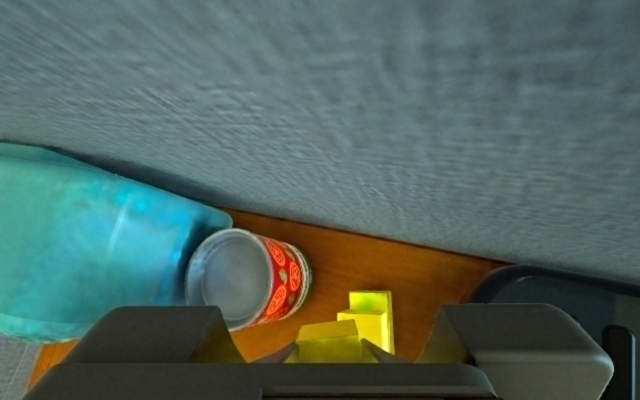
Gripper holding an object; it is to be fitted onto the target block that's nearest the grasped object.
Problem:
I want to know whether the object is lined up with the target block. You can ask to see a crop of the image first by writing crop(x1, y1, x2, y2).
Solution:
crop(270, 250, 420, 400)
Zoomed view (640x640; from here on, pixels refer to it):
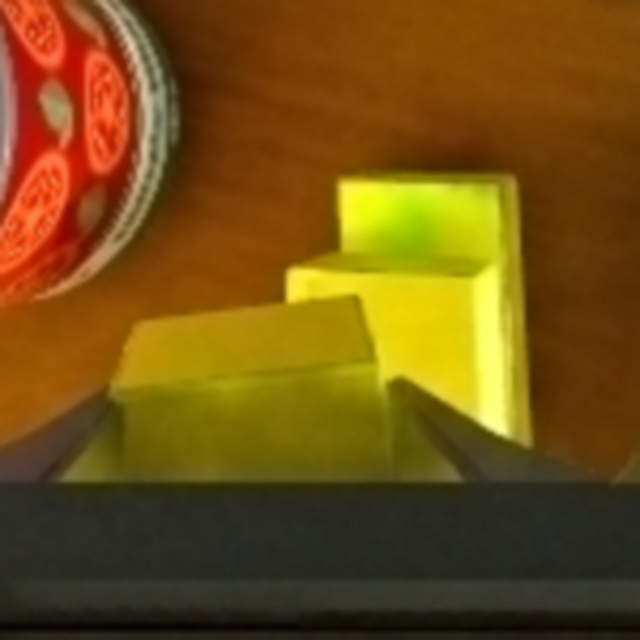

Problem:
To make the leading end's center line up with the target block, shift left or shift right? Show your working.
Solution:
Leading end at (262, 424), target block at (382, 384)
Gap along the axis ≈ 30.1 mm
Pushed straight on, it lands at (316, 381)
Its miss has a component of 66.3 px left
Scale that way ≈ 6.72 px/mm
Offset = 66.3 / 6.72 = 9.9 mm
=> right

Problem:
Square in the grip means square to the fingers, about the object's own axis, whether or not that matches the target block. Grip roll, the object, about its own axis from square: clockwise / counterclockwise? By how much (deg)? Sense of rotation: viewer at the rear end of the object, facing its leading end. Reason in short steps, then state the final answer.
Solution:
Across its leading end, its midline runs from (144, 437) to (380, 410)
Square in the fingers, that would run from (143, 424) to (381, 424)
So it's rolled about 6° counterclockwise
=> counterclockwise, 6°

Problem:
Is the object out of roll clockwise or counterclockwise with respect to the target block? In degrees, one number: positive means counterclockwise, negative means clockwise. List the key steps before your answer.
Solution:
Across its leading end, its midline runs from (144, 437) to (380, 410)
Matched to the target block, that would run from (143, 424) to (381, 423)
So it's rolled about 6° counterclockwise
=> 6

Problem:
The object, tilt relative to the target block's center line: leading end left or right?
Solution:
left

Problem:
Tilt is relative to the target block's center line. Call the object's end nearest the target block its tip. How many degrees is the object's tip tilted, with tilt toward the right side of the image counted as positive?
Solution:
-15°

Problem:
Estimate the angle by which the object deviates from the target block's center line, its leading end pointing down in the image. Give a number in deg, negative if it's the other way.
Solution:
-7

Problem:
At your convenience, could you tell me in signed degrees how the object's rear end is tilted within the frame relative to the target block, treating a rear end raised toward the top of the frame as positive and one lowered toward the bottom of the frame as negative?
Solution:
-7°
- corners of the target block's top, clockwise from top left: (284, 266), (478, 273), (490, 512), (287, 494)
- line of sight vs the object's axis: 18°
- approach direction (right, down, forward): [0.30, 0.26, 0.92]
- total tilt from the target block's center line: 17°
